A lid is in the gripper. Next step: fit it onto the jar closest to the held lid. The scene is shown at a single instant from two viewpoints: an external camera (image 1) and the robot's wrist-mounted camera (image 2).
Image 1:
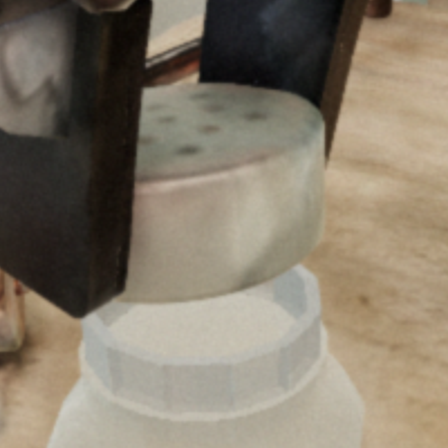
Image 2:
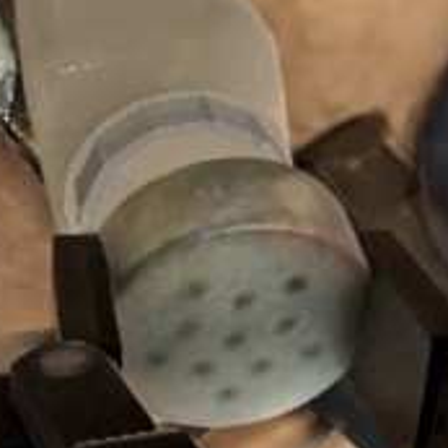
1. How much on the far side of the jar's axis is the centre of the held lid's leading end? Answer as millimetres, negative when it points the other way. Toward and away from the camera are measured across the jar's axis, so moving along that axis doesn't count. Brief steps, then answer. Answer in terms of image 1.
Image 1: leading end at (180, 236), jar at (201, 294)
Image 2: leading end at (218, 263), jar at (190, 221)
Let g be the gap along the axis, d the offset away from image 1's camera, and s the offset to the right in image 1
s ≈ -2.5 mm
In image 1 it looks 8.1 mm out along the axis: 0.85 g + 0.53 d + 0.01 s = 8.1
In image 2 it looks 1.9 mm across the axis (right is positive): -0.93 d - 0.36 s = 1.9
Solving: g = 10.2 mm, d = -1.1 mm
Answer: -1.1
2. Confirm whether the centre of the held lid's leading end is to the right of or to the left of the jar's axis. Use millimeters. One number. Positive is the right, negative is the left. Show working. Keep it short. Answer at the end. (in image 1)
Leading end at (180, 236), jar at (201, 294)
Gap along the axis ≈ 10.3 mm
Pushed straight on, it lands at (184, 299)
Its miss has a component of 17.0 px to the left
Scale that way ≈ 6.87 px/mm
Offset = 17.0 / 6.87 = 2.5 mm
Answer: -2.5
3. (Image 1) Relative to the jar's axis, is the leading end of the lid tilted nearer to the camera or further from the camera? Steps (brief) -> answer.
Leading end at (180, 236)
10 mm back along its center line: (173, 167)
If it were straight, that would be at (177, 169)
The difference has a component of 2.6 px further from the camera
At about 3.29 px/mm, that's 2.6 / 3.29 = 0.8 mm
Its rear end leans asin(0.8 / 10) = 5° that way, so its leading end points nearer to the camera
Answer: Nearer
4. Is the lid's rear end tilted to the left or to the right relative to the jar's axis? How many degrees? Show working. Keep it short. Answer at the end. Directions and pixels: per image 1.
Leading end at (180, 236)
10 mm back along its center line: (173, 167)
If it were straight, that would be at (177, 169)
The difference has a component of 3.9 px to the left
At about 7.55 px/mm, that's 3.9 / 7.55 = 0.5 mm
Its rear end leans asin(0.5 / 10) = 3° that way, so its leading end points to the right
Answer: 3 degrees left
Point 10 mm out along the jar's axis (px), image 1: (198, 233)
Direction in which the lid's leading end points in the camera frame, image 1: [0.07, 0.82, 0.56]
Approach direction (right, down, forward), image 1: [0.02, 0.78, 0.62]
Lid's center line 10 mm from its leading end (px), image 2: (229, 308)
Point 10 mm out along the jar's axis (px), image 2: (202, 257)
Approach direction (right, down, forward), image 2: [-0.07, -0.45, 0.89]
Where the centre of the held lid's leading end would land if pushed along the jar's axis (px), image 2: (205, 226)
